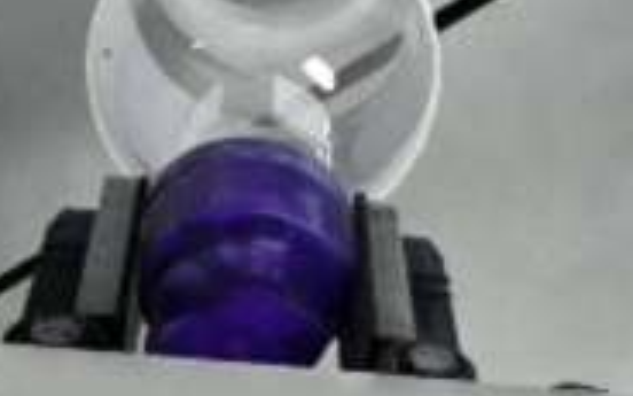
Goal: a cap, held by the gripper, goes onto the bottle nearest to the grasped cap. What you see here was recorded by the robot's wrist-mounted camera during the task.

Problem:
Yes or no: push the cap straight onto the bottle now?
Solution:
No. Swing the cap's back end 12° nearer to the camera, pivoting on its leading end. Shift the cap 4.4 mm further from the camera. Then push it straight on.
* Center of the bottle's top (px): [253, 184]
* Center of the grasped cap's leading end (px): [249, 225]
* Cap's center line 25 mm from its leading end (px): [242, 338]
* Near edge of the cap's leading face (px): [257, 135]
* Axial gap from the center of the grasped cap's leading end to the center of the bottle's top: 25.2 mm
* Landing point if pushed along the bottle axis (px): [254, 160]
